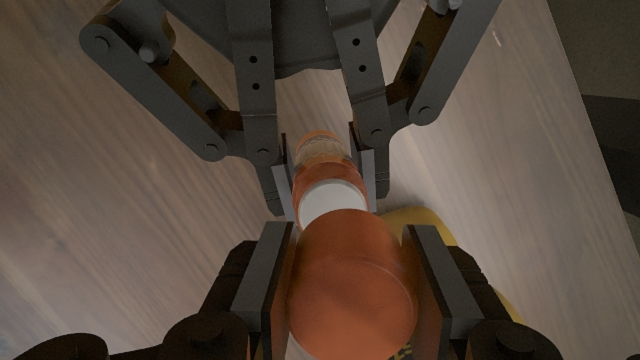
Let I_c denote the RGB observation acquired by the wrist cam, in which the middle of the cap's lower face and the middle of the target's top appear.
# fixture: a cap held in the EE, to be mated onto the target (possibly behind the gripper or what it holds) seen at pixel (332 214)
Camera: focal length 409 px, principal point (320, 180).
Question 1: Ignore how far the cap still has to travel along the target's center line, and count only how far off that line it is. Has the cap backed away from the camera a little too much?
Yes
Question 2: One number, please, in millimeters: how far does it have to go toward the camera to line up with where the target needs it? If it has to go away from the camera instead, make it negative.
+1.8 mm
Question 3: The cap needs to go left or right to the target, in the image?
Left
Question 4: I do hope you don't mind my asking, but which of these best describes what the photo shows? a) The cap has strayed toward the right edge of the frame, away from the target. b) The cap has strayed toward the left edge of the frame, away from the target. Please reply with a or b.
a
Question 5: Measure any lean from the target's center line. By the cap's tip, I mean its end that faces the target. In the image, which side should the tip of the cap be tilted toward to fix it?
Left
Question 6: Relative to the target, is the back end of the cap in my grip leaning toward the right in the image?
No
